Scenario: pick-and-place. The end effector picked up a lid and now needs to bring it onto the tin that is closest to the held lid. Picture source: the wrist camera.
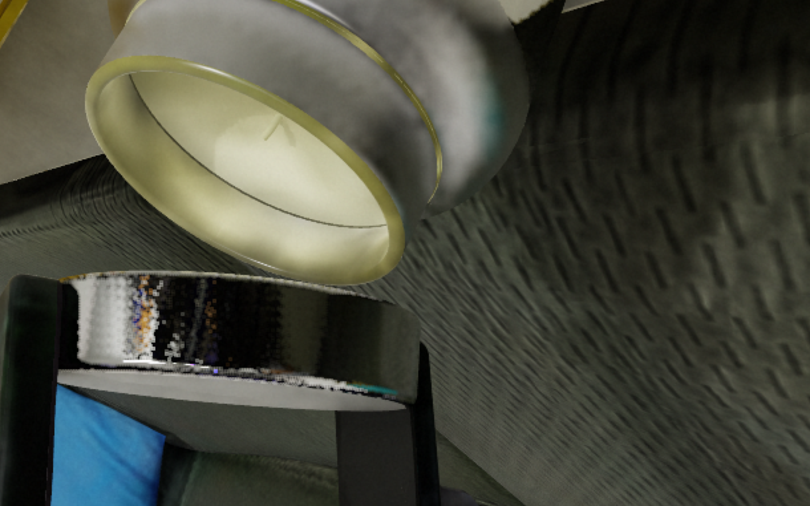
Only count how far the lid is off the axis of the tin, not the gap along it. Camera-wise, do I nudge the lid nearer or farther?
nearer
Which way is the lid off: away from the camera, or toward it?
away
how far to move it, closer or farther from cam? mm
closer, 2.9 mm
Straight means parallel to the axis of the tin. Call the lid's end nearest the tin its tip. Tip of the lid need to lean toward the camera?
No
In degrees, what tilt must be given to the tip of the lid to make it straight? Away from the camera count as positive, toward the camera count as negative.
+5°
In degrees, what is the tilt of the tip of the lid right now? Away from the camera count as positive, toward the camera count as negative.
-5°
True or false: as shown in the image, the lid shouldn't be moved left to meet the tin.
False
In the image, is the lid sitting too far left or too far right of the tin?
Right
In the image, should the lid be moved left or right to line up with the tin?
Left
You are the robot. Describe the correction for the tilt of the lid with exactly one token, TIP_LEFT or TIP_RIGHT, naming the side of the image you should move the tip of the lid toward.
TIP_RIGHT
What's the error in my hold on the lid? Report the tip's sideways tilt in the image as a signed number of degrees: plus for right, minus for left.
-23°
